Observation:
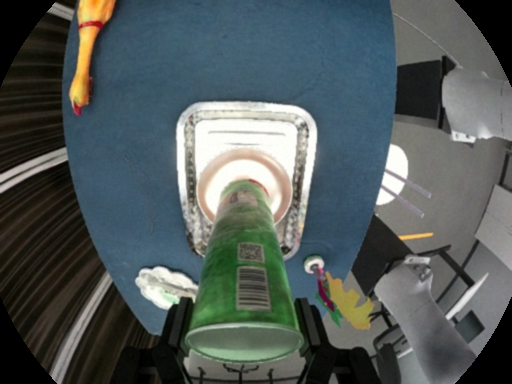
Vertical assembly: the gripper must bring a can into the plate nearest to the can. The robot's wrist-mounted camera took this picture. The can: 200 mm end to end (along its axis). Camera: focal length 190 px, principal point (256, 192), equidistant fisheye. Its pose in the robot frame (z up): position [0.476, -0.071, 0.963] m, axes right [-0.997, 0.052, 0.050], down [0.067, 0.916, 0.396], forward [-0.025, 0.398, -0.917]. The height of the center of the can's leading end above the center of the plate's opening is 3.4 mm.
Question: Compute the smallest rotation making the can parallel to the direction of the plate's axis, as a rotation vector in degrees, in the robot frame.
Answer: [0, 0, 0]
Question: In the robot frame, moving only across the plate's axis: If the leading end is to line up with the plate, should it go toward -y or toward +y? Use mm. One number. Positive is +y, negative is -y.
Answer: -8
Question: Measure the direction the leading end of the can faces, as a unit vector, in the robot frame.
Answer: [0.00, 0.01, -1.00]
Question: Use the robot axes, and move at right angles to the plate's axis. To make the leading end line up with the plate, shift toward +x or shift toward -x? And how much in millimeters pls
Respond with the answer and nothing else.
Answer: 0 mm
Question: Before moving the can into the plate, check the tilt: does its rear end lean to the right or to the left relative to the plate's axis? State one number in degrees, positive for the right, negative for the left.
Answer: 0
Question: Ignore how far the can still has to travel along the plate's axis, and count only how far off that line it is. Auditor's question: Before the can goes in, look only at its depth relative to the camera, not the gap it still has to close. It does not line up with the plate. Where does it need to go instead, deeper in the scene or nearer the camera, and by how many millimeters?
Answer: Nearer the camera, 8 mm
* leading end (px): (244, 201)
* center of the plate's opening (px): (244, 195)
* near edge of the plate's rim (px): (245, 148)
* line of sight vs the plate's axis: 24°
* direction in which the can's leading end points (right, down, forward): [-0.05, -0.39, 0.92]
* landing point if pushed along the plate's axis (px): (244, 200)
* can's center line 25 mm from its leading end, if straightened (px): (244, 210)
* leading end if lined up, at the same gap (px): (244, 196)
